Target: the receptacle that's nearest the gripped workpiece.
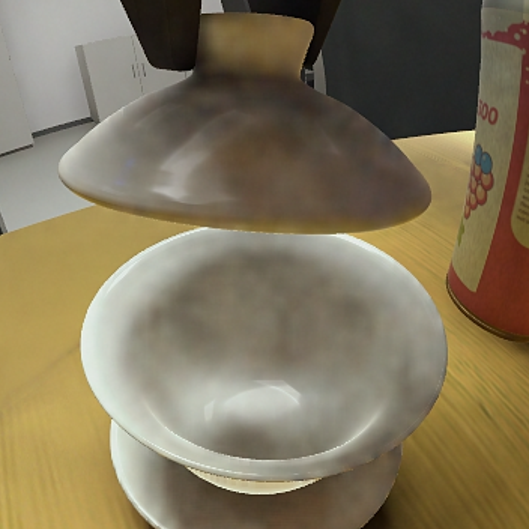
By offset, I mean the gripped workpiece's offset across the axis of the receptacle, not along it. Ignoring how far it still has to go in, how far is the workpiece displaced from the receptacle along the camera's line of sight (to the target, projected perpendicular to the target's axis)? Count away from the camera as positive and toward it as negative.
+6.2 mm
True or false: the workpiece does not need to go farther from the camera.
True
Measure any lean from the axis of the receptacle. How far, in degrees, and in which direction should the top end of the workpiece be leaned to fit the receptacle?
5° to the left
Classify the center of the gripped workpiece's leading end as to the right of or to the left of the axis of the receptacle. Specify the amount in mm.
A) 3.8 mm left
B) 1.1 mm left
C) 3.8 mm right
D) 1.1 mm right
A
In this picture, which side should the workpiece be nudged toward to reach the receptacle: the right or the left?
It should be nudged toward the right.
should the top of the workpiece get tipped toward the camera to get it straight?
yes
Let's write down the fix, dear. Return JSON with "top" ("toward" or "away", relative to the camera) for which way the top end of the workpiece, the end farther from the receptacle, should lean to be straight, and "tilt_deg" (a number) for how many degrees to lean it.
{"top": "toward", "tilt_deg": 5}
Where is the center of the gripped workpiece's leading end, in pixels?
(245, 160)
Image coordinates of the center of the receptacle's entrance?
(265, 308)
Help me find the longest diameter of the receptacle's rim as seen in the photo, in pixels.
344
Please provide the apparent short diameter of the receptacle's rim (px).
240
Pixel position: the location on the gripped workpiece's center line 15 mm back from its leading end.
(246, 87)
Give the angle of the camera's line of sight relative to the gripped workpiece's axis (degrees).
76
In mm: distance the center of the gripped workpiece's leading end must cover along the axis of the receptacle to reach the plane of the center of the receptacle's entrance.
33.3 mm
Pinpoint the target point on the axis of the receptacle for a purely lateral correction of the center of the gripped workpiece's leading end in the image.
(265, 170)
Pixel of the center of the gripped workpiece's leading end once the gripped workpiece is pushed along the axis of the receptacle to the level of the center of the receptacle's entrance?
(249, 291)
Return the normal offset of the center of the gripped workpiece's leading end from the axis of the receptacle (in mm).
7.3
